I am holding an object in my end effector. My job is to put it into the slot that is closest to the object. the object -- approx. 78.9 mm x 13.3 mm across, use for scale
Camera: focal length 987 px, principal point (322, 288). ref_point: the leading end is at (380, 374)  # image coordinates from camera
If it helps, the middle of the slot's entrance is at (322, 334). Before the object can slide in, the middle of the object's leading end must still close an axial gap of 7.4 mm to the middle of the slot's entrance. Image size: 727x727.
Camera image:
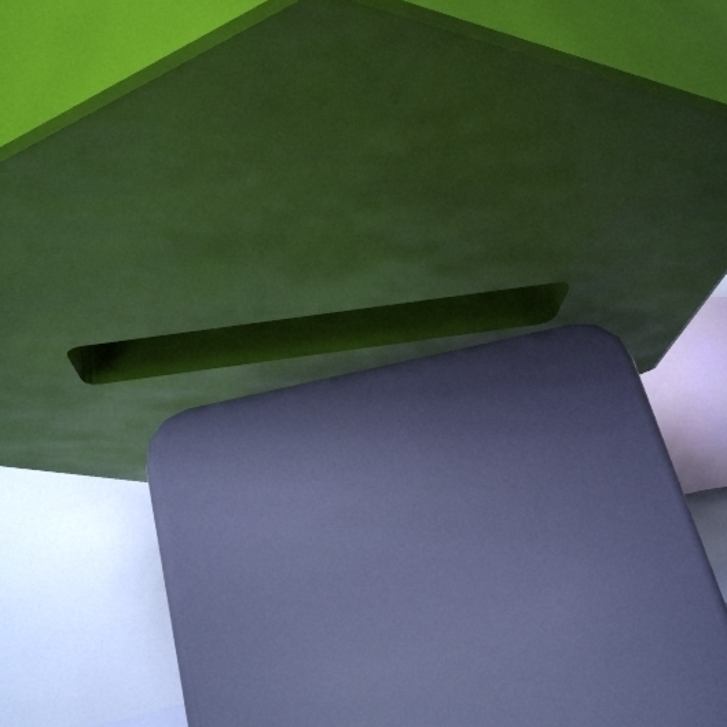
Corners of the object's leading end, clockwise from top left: (158, 411), (597, 313), (579, 340), (170, 432)
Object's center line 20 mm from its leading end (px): (412, 493)
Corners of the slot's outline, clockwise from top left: (62, 348), (573, 280), (553, 322), (85, 386)
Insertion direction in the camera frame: [-0.15, -0.88, 0.46]
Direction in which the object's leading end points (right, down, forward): [-0.23, -0.90, 0.38]
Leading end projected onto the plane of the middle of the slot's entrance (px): (372, 333)
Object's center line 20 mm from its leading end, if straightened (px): (402, 492)
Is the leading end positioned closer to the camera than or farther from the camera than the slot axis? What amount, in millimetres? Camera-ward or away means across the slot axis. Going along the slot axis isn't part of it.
2.9 mm farther
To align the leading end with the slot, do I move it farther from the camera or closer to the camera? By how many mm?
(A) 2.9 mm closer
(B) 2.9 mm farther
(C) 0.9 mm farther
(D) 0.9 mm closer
A
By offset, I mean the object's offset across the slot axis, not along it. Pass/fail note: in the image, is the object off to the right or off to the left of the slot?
Off to the right
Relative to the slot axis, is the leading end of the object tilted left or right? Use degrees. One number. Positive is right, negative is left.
-4.3
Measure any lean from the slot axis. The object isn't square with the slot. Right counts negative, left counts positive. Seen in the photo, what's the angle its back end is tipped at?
-4.3°
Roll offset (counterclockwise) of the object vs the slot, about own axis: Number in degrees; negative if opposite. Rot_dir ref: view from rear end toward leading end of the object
+0.6
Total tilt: 6.3°
